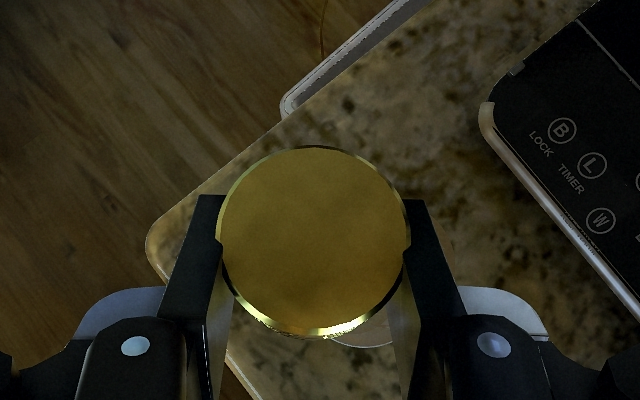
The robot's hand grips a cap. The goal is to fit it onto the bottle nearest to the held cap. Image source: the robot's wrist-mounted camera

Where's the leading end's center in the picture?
(312,255)

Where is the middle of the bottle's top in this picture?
(391,263)

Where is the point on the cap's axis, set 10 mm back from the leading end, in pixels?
(312,244)

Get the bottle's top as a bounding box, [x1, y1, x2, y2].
[328, 200, 455, 328]

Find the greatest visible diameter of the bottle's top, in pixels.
129 px

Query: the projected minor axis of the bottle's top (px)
125 px

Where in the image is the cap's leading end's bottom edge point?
(312,340)

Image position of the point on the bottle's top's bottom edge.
(393,329)

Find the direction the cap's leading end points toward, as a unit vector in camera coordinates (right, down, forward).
[-0.03, 0.31, 0.95]

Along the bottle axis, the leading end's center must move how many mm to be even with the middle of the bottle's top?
Unclear from nearly end-on: probably 20 to 34 mm. A side view would settle it.

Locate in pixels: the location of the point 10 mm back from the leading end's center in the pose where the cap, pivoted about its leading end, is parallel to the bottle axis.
(311,250)

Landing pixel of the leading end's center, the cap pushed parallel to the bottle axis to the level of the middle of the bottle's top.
(312,262)

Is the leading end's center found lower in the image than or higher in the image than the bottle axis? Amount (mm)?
higher, 0.1 mm

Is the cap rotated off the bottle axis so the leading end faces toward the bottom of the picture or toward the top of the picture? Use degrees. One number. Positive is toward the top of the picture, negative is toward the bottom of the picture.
-7

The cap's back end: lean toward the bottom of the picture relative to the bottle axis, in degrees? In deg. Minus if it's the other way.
-7

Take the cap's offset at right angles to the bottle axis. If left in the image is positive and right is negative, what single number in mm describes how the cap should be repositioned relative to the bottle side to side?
-20.0 mm

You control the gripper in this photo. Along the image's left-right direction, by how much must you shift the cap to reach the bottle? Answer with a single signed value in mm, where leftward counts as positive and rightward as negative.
-20.0 mm

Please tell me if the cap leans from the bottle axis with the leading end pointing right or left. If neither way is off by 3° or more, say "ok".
ok
